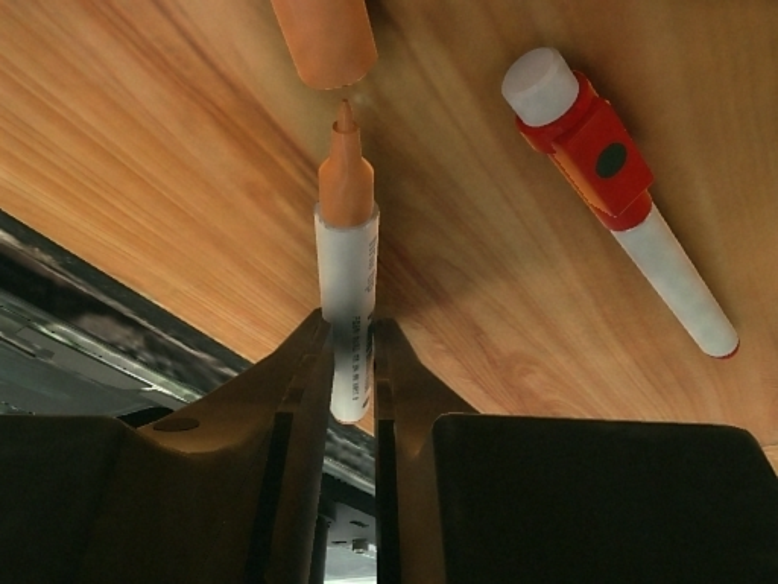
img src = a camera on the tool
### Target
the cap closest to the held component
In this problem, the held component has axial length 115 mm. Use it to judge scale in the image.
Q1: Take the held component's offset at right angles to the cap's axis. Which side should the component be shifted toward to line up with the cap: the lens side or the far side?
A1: the far side

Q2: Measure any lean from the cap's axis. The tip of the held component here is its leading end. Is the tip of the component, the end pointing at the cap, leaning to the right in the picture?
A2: Yes
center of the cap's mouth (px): [338, 66]
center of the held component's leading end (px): [345, 100]
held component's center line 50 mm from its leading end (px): [347, 289]
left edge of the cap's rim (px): [305, 77]
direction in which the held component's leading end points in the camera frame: [0.05, -0.60, -0.79]
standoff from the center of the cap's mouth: 4.7 mm
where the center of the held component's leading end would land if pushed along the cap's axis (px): [336, 74]
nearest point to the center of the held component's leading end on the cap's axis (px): [346, 92]
